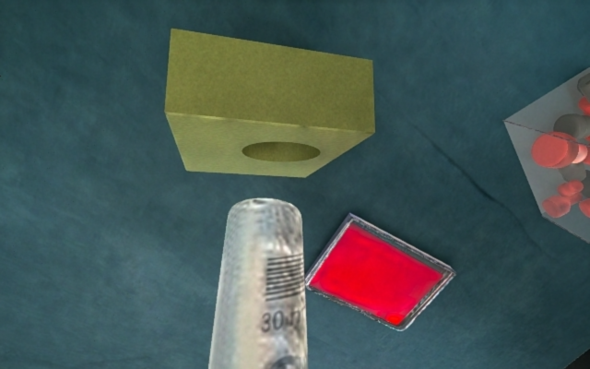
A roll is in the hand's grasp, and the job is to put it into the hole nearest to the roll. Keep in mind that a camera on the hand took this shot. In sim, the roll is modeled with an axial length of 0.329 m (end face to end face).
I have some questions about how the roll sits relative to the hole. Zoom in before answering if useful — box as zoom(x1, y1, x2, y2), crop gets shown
zoom(90, 19, 440, 369)
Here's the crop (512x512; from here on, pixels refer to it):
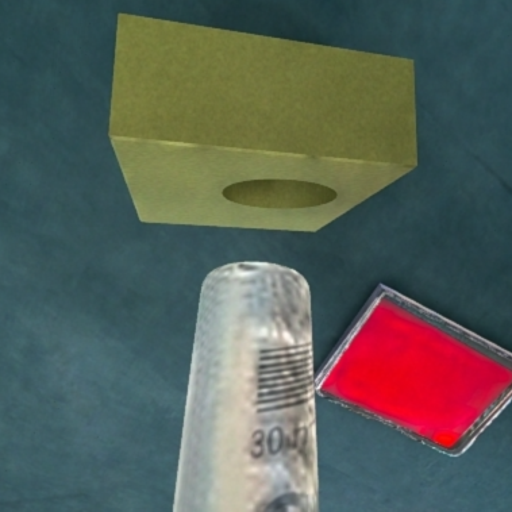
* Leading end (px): [256, 284]
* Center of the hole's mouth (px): [279, 195]
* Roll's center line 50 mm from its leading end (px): [249, 447]
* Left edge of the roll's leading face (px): [203, 283]
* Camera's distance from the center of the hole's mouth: 15.6 cm
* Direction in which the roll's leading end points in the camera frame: [-0.01, -0.85, 0.53]
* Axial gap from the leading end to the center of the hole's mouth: 29.1 mm
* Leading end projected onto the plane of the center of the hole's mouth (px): [258, 199]
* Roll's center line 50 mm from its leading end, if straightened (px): [252, 444]
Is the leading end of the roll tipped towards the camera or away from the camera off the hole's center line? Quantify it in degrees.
Away, 23°
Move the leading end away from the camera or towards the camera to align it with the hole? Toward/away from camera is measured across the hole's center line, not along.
Towards
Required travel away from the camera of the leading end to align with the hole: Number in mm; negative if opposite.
-5.9
